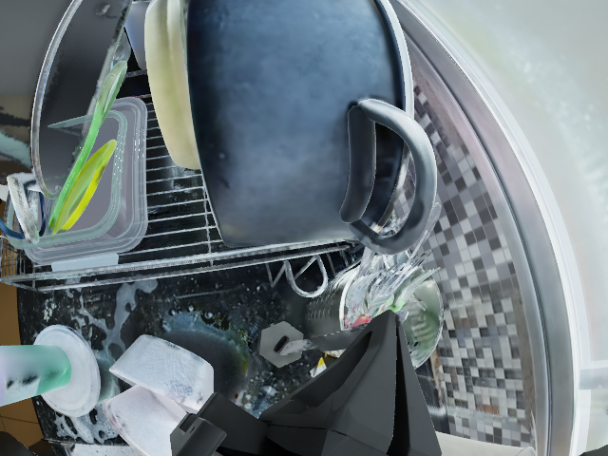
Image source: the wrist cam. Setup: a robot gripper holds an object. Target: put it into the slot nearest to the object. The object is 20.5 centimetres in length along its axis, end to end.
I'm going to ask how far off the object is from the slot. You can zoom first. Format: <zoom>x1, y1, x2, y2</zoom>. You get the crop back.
<zoom>230, 300, 330, 400</zoom>
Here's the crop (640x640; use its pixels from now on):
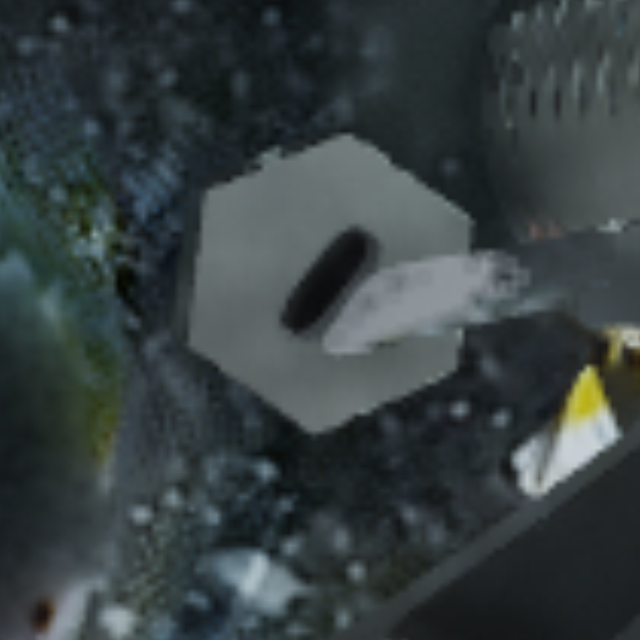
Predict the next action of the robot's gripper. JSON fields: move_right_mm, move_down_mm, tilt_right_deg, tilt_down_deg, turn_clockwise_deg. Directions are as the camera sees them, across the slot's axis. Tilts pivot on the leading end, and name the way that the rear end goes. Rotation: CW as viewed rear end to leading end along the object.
{"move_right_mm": -2.2, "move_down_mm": -5.2, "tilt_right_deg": -5, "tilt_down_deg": 8, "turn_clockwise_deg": 0}
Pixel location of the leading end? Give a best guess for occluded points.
[346, 314]
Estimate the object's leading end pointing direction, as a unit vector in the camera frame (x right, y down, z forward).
[-0.33, 0.46, 0.83]
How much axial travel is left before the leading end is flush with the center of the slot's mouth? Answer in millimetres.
Hard to tell from nearly end-on: probably 0 to 26 mm. A side view would settle it.
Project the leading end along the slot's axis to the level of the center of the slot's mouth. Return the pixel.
[343, 312]
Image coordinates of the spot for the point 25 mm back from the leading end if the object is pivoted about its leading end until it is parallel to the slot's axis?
[373, 329]
